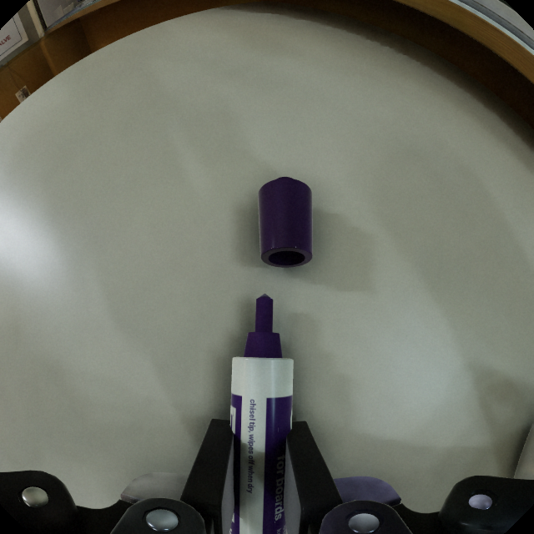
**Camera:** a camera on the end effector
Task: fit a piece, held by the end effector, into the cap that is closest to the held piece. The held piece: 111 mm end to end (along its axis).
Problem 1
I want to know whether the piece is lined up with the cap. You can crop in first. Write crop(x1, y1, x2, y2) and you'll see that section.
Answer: crop(200, 220, 380, 400)
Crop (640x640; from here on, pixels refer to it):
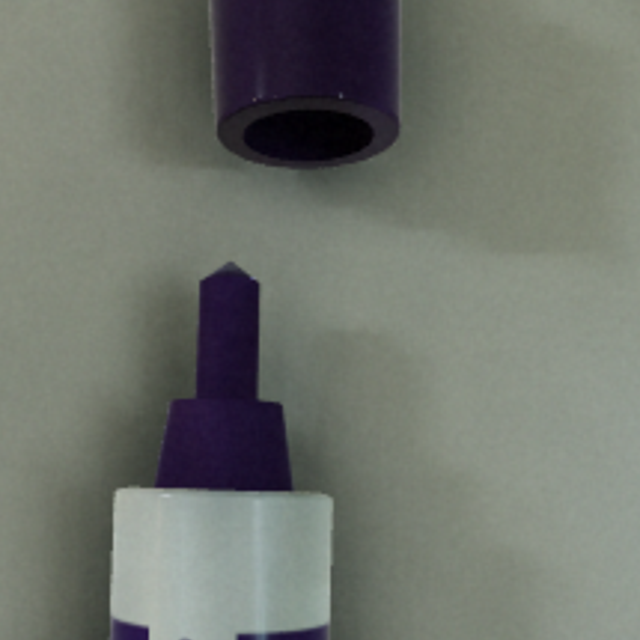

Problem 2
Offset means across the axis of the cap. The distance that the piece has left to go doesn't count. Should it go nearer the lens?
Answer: Yes
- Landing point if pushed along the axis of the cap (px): [232, 144]
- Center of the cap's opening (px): [308, 137]
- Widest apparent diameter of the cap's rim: 132 px
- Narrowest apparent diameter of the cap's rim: 52 px
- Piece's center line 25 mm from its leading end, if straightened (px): [225, 567]
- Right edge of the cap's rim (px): [374, 137]

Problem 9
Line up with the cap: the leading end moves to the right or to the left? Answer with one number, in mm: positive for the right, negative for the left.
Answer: +7

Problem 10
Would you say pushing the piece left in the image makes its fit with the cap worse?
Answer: Yes
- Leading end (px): [230, 260]
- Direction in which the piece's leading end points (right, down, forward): [0.03, -0.92, 0.38]

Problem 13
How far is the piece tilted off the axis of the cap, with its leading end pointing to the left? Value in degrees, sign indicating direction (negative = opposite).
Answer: -1
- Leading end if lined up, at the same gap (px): [310, 255]
